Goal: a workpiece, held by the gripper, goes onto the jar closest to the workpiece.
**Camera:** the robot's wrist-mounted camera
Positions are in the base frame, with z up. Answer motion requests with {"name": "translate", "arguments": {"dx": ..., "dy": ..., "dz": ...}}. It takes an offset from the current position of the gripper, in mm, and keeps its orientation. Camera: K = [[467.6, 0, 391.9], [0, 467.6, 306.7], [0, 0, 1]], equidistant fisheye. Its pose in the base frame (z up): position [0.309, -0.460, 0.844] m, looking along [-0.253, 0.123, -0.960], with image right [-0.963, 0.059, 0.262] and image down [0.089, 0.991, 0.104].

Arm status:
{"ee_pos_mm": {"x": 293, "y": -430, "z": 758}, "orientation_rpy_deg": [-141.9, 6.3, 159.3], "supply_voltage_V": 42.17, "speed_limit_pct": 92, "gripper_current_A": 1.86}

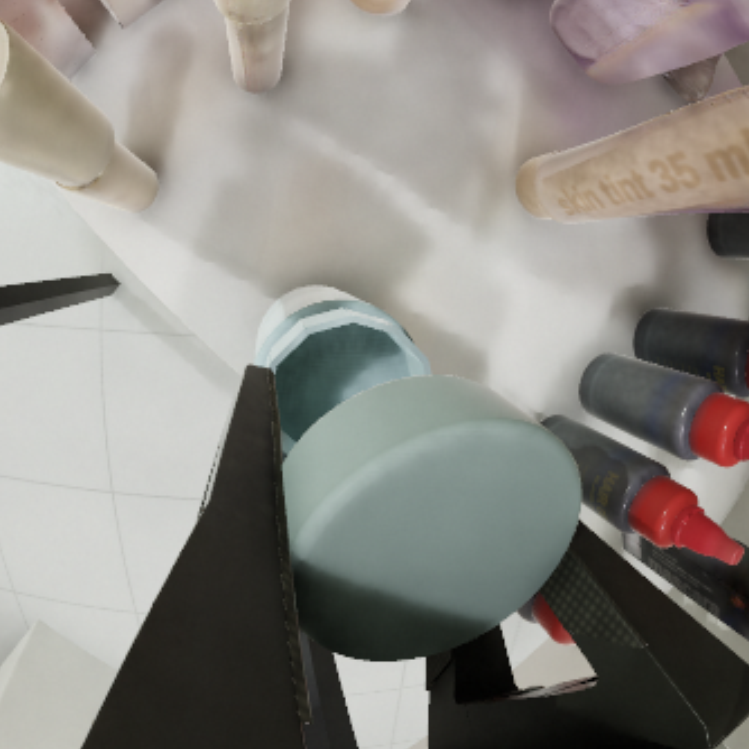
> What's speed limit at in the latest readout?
92%
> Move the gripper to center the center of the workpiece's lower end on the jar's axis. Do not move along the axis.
{"name": "translate", "arguments": {"dx": 3, "dy": -7, "dz": 0}}
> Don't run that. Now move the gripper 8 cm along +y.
{"name": "translate", "arguments": {"dx": 0, "dy": 80, "dz": 0}}
